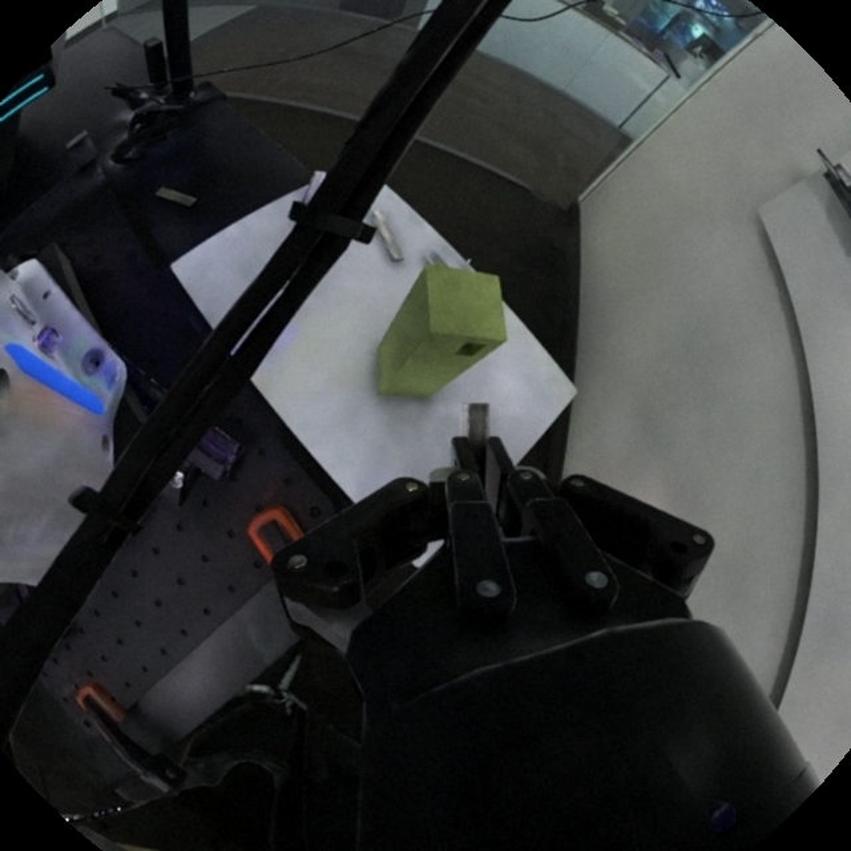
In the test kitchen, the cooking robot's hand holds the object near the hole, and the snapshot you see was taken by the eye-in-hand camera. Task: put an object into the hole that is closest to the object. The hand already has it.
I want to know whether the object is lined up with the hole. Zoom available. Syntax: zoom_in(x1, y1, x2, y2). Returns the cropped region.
zoom_in(370, 340, 520, 490)
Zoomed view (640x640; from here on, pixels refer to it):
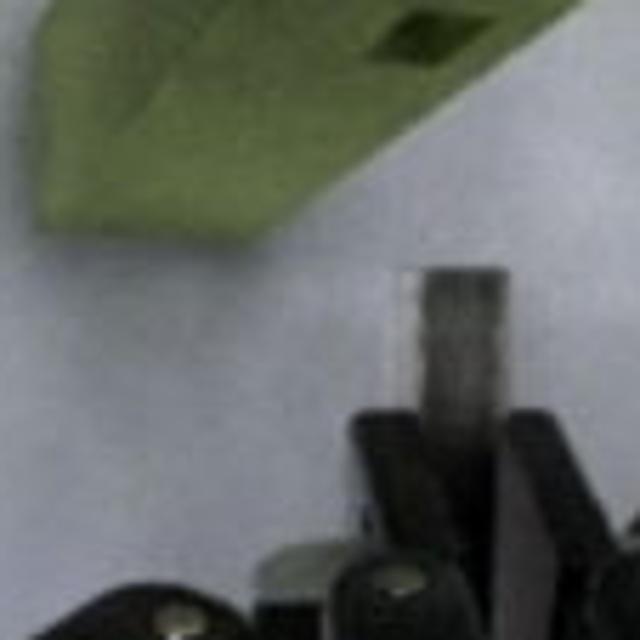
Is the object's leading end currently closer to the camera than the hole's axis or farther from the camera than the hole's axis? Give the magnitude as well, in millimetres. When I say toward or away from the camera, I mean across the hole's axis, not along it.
Farther, 0.1 mm
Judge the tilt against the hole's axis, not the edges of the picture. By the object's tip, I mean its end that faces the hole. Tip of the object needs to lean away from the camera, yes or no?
Yes
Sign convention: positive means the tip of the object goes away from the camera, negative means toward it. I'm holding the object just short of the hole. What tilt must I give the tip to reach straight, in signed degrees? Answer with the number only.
10
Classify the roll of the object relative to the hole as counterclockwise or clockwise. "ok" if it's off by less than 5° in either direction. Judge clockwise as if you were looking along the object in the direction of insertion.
Counterclockwise
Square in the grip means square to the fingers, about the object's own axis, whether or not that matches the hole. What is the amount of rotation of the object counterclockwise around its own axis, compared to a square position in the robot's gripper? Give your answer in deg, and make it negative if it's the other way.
-8
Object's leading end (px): (445, 267)
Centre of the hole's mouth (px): (426, 40)
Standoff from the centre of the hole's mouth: 26.5 mm
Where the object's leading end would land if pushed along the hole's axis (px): (426, 40)
